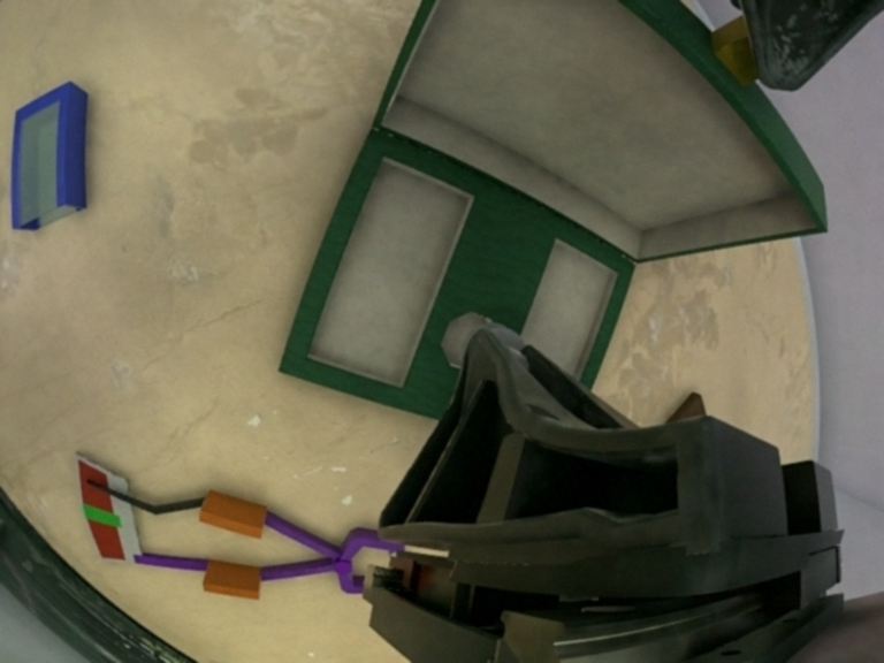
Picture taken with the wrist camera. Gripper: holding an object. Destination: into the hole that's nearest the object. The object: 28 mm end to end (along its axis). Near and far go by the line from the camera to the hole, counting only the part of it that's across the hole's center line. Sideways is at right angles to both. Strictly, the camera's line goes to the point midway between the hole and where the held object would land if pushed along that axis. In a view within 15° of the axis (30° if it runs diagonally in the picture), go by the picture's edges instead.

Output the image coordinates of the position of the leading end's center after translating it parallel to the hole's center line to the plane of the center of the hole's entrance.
(465, 339)
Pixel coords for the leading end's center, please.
(488, 351)
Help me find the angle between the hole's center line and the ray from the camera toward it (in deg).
22.8 deg
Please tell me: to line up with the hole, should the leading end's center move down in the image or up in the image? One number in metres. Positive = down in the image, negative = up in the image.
0.0000
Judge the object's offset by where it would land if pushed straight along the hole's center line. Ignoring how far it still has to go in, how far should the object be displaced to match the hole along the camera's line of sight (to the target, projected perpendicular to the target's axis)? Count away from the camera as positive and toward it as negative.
+3.9 mm
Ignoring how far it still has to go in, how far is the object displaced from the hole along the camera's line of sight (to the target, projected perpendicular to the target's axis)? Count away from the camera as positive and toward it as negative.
-3.9 mm
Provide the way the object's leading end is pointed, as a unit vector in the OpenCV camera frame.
[-0.20, -0.22, 0.96]
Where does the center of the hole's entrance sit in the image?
(471, 342)
